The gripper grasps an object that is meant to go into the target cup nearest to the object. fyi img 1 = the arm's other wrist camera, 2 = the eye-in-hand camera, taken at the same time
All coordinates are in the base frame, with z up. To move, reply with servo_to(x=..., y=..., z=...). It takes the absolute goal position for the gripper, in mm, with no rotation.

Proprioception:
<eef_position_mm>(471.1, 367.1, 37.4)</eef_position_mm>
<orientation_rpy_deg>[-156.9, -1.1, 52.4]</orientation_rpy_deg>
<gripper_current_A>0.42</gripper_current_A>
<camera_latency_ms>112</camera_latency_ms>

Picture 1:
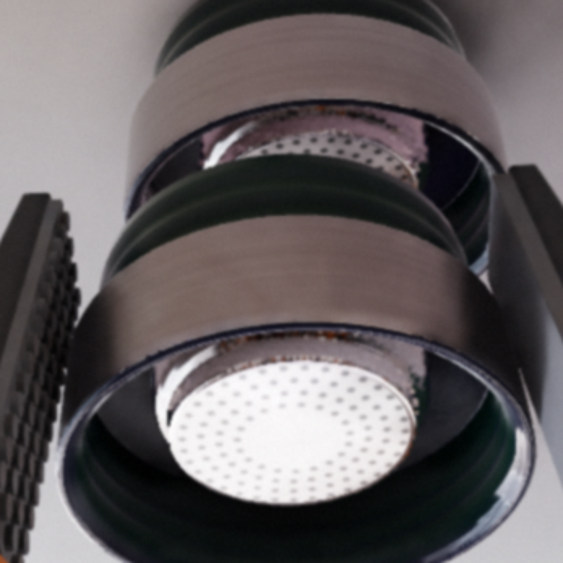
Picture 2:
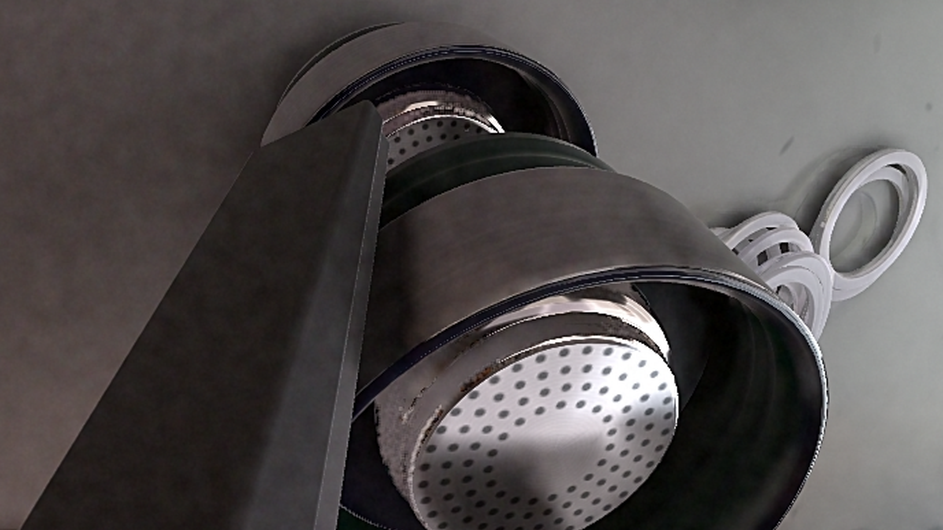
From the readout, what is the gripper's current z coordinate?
37.4 mm
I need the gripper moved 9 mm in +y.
servo_to(x=471.1, y=376.1, z=37.4)
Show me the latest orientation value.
[-156.9, -1.1, 52.4]
